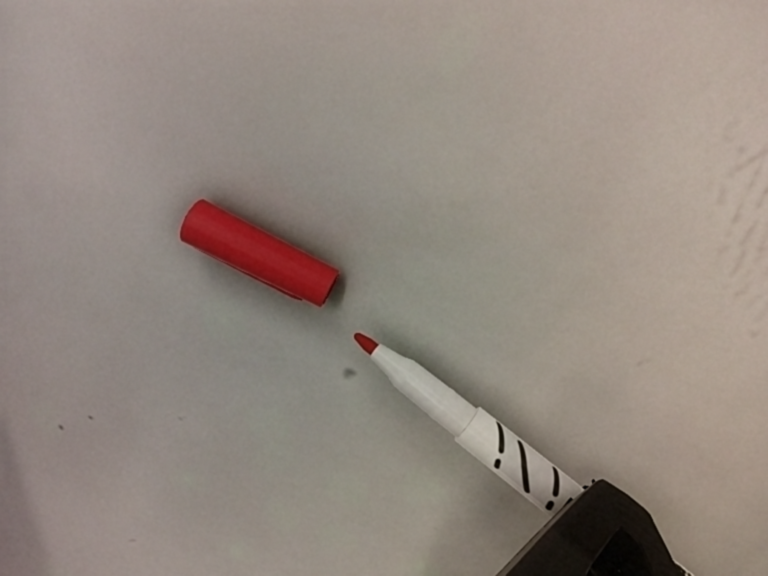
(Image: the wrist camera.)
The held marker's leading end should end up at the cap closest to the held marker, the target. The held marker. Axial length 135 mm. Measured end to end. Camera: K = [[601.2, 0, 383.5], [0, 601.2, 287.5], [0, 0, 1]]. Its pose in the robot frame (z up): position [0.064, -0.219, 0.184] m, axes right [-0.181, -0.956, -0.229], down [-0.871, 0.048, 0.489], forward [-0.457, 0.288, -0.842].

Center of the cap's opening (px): (330, 289)
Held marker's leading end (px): (354, 334)
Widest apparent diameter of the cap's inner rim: 36 px
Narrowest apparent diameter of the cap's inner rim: 2 px
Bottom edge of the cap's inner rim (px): (322, 305)
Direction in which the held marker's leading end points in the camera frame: [-0.78, -0.61, 0.14]
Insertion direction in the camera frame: [-0.89, -0.45, -0.03]

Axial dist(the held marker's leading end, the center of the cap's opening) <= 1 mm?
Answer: No
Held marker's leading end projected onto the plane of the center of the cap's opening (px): (316, 315)

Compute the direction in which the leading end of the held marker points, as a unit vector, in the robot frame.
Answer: [0.61, 0.76, -0.23]

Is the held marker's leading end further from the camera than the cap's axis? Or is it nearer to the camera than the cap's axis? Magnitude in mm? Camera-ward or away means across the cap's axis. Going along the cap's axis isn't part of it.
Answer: Unclear from this view: somewhere between 11.0 mm nearer and 8.0 mm further. A closer look or another angle would help.

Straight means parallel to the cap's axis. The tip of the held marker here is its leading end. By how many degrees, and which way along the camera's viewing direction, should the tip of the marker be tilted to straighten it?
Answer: 9° toward the camera

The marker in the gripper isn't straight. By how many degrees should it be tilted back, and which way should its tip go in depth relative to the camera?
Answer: 9°, tip toward the camera

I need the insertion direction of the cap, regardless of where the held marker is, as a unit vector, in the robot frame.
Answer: [0.56, 0.83, 0.01]

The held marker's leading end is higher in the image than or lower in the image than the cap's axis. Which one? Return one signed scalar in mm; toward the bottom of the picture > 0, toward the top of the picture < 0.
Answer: 7.5

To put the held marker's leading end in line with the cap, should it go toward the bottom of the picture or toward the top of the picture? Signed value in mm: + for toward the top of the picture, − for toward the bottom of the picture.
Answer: 7.5

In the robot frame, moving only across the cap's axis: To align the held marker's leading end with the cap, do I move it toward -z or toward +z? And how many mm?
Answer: -z, 7.8 mm

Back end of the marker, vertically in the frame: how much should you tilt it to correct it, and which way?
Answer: 12°, up

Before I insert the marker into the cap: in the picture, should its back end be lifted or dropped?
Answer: Lifted

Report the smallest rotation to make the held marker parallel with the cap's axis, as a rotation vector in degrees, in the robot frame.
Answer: [11, -8, 4]
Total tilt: 15°
